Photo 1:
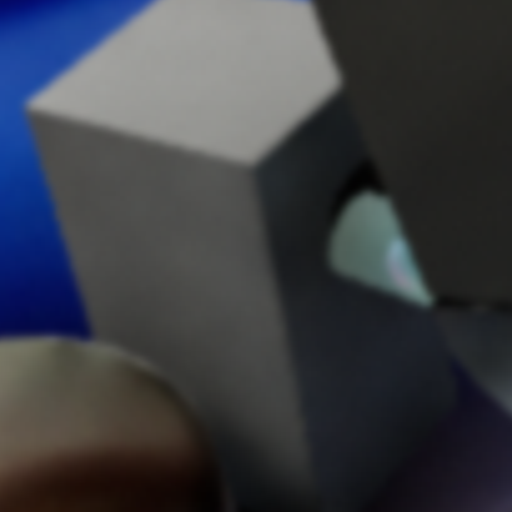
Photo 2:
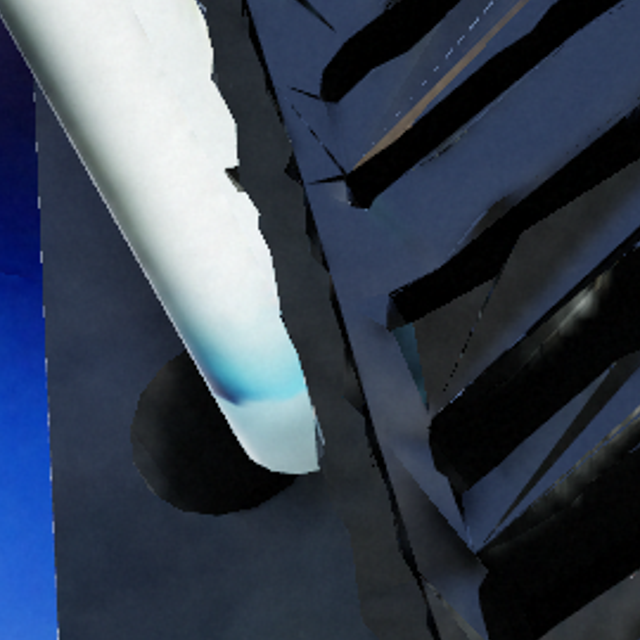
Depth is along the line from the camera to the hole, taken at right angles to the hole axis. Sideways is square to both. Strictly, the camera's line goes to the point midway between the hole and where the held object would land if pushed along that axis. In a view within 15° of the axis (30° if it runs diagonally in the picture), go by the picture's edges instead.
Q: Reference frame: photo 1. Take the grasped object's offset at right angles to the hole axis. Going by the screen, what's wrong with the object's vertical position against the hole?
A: It's low

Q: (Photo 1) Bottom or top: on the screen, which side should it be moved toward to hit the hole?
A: top

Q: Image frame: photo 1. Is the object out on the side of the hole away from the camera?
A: No

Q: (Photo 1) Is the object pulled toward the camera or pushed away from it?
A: pulled

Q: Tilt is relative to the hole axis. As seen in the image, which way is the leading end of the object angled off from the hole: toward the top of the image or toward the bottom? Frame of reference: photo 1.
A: top

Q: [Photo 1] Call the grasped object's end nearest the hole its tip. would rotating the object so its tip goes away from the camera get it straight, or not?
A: yes

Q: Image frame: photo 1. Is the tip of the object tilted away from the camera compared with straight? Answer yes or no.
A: no

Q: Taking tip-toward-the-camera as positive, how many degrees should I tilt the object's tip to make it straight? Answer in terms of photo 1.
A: -3 degrees
